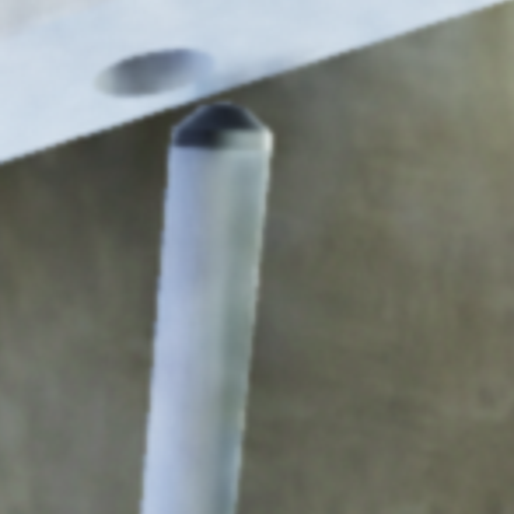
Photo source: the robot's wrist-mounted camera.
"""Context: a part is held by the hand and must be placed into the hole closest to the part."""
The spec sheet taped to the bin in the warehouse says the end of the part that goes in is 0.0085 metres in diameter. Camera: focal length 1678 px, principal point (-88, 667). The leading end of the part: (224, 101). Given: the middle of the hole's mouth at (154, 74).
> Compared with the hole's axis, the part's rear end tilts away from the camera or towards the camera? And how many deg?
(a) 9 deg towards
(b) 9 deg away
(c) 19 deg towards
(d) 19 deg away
d
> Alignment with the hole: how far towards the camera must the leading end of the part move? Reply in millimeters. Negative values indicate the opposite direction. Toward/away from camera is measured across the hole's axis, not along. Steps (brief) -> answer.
Leading end at (224, 101), hole at (154, 74)
Gap along the axis ≈ 1.4 mm
Pushed straight in, it lands at (222, 85)
Its miss has a component of 23.7 px away from the camera
Scale that way ≈ 4.05 px/mm
Offset = 23.7 / 4.05 = 5.9 mm
Answer: 5.9
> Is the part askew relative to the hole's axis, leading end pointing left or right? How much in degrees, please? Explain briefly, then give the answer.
Leading end at (224, 101)
30 mm back along its center line: (193, 448)
If it were straight, that would be at (268, 450)
The difference has a component of 73.7 px left
At about 11.6 px/mm, that's 73.7 / 11.6 = 6.4 mm
Its rear end leans asin(6.4 / 30) = 12° that way, so its leading end points right
Answer: 12 deg right
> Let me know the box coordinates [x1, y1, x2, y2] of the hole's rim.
[93, 49, 216, 97]
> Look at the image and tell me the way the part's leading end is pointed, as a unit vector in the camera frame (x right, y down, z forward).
[0.03, -0.94, -0.34]
